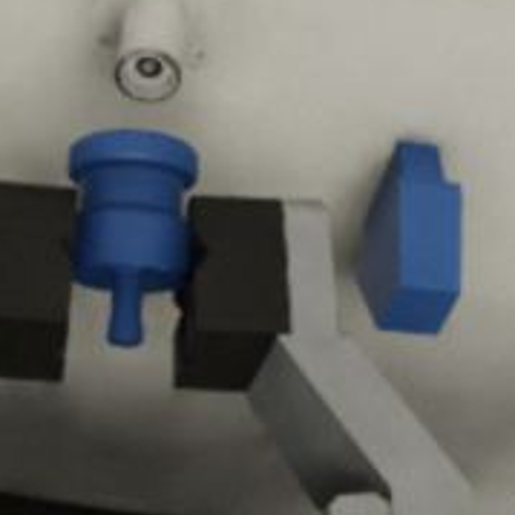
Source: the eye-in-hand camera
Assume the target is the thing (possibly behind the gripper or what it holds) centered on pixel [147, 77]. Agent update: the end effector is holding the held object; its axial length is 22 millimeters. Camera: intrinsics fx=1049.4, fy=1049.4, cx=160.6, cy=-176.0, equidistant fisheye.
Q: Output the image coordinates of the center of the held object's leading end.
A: x=133, y=152
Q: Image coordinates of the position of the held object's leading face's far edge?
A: x=128, y=173
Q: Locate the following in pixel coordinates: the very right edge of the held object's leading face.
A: x=198, y=155
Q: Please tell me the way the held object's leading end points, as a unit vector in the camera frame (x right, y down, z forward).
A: [0.03, -0.78, 0.62]
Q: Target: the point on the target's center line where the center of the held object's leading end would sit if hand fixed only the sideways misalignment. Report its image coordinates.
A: x=137, y=152
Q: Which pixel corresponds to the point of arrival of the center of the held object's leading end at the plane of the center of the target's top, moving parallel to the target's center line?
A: x=144, y=77
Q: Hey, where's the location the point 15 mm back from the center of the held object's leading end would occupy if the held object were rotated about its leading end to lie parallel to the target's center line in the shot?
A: x=120, y=246
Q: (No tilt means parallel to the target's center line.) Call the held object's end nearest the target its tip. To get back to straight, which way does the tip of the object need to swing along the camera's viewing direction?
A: Away from the camera
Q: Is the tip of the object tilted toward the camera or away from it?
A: toward
